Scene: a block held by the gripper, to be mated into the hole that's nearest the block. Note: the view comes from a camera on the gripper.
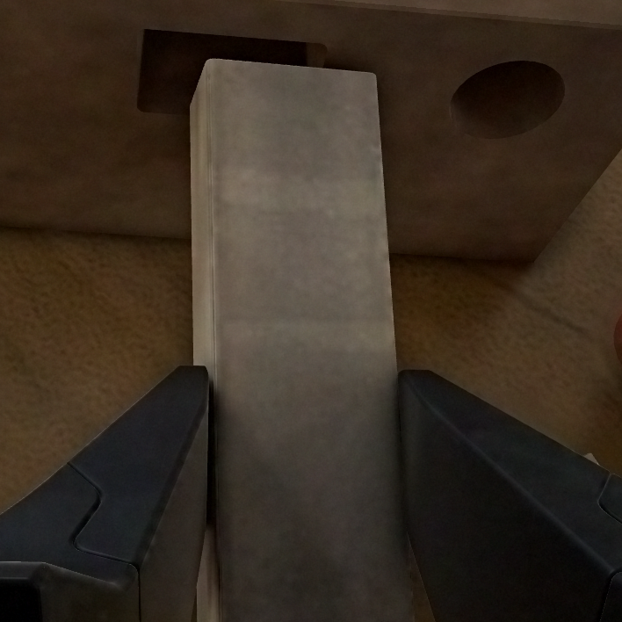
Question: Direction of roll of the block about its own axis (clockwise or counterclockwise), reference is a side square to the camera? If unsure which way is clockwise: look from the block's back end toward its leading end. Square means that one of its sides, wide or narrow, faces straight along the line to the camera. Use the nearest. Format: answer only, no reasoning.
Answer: Clockwise

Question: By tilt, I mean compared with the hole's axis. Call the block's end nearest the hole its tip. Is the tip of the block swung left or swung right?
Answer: It's swung left.

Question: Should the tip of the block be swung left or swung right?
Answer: It should be swung right.

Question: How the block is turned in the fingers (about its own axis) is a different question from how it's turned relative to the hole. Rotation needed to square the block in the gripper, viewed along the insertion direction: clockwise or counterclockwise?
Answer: Counterclockwise

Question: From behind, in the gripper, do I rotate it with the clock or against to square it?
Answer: against

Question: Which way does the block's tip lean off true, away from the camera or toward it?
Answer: Toward

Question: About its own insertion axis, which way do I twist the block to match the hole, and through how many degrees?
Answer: Counterclockwise, through 6.8 degrees.

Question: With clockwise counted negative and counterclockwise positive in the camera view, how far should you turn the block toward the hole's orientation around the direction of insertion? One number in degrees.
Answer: +6.8°

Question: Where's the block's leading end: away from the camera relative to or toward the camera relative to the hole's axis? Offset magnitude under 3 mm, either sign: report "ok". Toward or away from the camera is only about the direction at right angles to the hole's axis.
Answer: ok
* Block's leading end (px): [280, 90]
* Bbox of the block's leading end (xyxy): [188, 56, 378, 119]
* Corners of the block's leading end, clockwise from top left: [206, 56], [378, 72], [343, 119], [188, 107]
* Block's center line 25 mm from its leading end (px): [287, 253]
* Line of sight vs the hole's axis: 45.6°
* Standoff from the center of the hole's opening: 2.8 mm
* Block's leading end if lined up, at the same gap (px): [227, 93]
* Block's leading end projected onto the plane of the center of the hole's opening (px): [279, 76]
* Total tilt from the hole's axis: 14.9°
